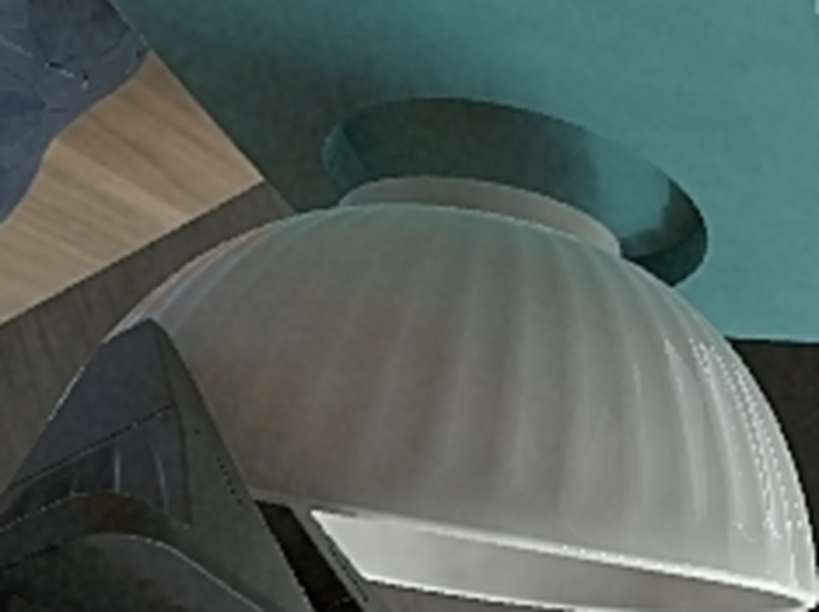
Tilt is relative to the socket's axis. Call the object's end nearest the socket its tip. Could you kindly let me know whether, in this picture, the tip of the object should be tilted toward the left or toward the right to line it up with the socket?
The tip should be tilted toward the right.

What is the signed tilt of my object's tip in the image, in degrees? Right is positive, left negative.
-6.3°

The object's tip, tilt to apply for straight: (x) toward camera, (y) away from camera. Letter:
y

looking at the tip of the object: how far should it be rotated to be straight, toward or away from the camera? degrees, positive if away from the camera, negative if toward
+3.5°

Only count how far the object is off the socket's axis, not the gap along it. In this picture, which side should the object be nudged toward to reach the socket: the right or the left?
It should be nudged toward the right.
